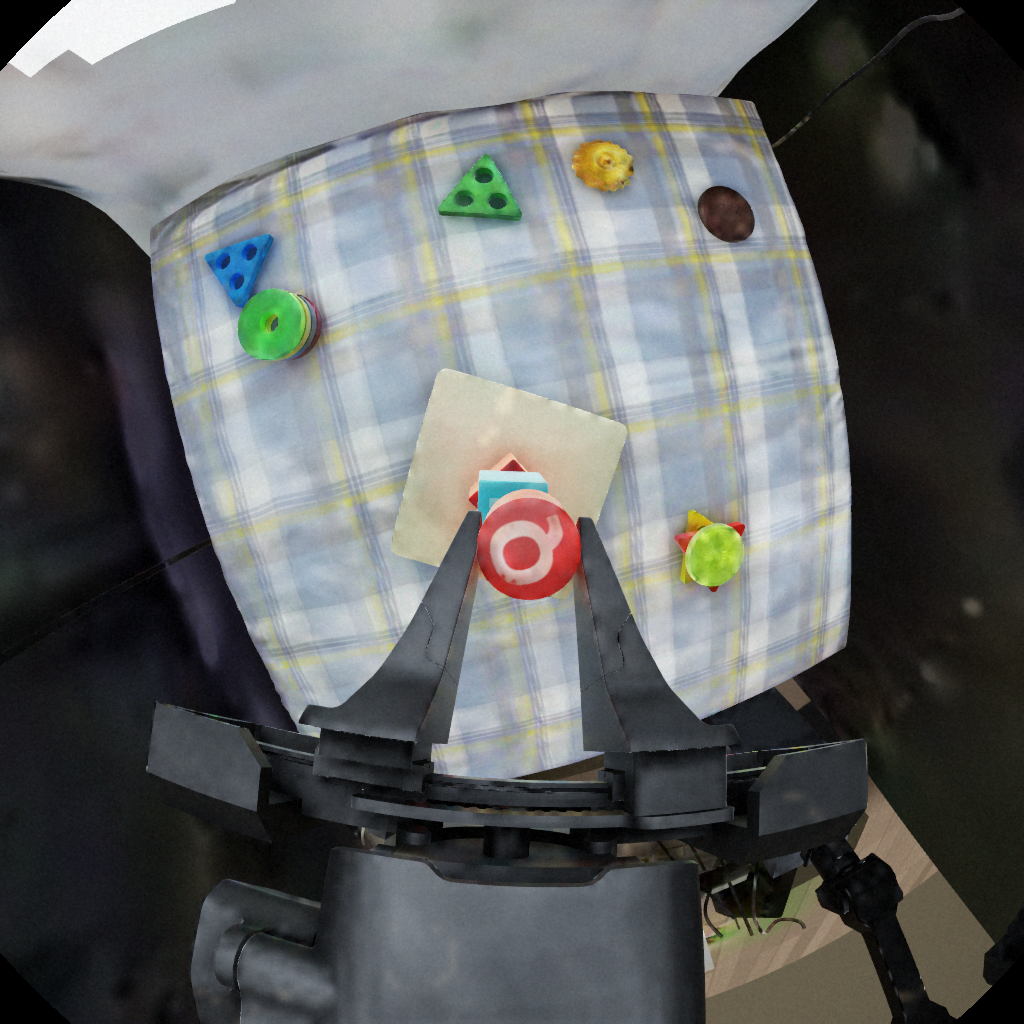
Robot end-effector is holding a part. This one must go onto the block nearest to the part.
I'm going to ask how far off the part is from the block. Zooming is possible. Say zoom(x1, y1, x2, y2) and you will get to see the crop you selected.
zoom(420, 420, 610, 610)
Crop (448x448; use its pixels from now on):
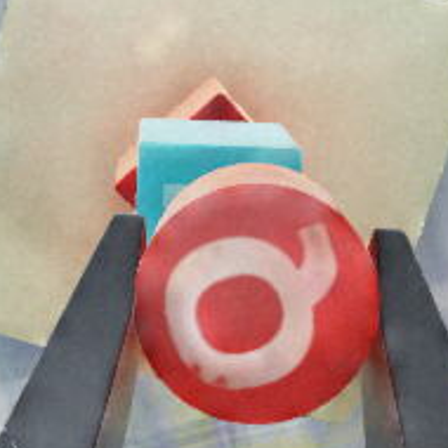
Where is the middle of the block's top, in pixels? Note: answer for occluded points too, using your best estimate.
(217, 227)
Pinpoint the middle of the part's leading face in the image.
(253, 265)
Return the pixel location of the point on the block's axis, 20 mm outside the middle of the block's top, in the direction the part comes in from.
(225, 257)
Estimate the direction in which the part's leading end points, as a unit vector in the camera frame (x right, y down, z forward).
[0.02, -0.14, 0.99]
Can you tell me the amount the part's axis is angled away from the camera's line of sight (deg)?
11°
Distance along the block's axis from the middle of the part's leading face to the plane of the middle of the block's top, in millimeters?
Unclear from nearly end-on: roughly 29 to 49 mm. A look from the side would settle it.
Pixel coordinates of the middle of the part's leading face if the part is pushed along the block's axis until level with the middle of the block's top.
(236, 214)
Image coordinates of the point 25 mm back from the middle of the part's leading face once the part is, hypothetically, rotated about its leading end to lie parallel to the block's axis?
(271, 320)
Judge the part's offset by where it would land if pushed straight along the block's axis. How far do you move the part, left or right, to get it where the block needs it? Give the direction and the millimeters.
3.3 mm left
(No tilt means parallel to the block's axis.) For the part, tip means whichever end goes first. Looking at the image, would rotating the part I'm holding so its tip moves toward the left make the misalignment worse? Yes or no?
No
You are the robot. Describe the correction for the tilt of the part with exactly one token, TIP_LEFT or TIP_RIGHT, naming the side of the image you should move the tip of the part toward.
TIP_LEFT
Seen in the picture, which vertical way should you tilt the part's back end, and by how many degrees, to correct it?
Down, 5°
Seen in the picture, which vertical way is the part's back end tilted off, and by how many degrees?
Up, 5°
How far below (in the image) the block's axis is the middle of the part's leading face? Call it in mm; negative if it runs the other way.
-2.2
